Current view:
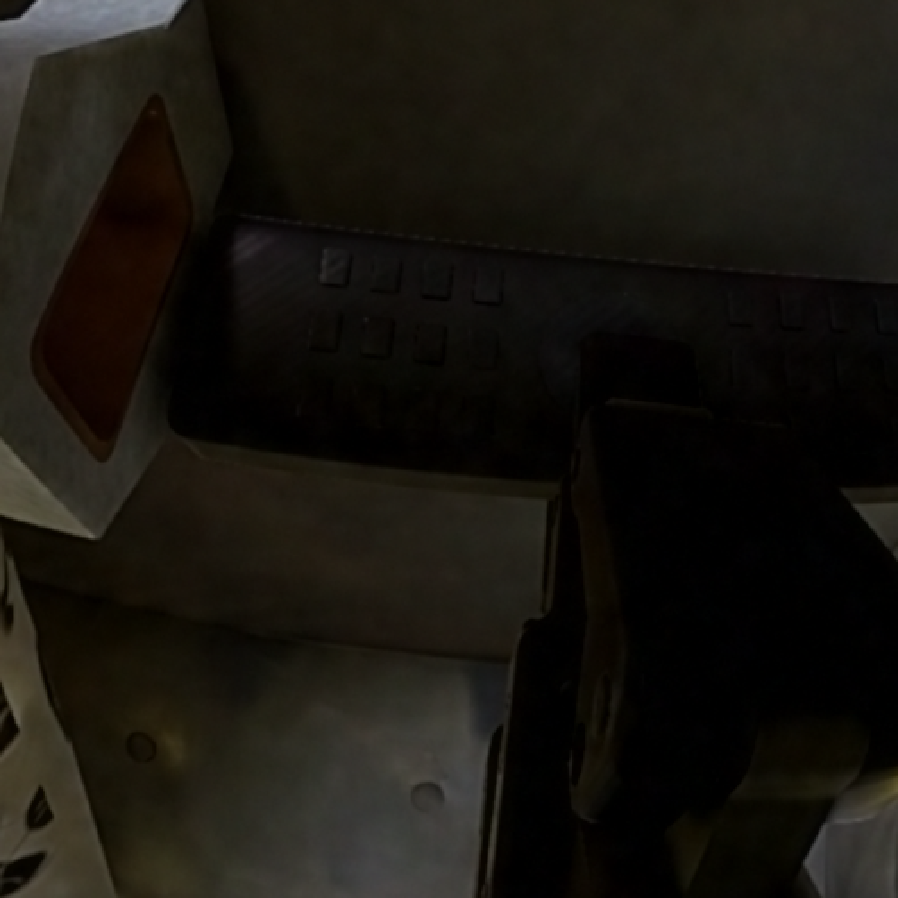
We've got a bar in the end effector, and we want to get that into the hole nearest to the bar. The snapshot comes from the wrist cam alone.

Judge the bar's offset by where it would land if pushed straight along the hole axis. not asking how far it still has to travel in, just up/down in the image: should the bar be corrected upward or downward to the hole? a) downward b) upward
b
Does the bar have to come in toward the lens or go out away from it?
in
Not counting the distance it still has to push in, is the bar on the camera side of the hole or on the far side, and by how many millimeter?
On the far side, 33 mm.
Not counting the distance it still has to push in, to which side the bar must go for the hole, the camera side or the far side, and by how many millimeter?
To the camera side, 33 mm.
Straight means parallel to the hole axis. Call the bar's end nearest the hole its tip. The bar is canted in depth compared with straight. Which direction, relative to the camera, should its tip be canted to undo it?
Away from the camera
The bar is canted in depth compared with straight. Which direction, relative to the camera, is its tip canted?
Toward the camera
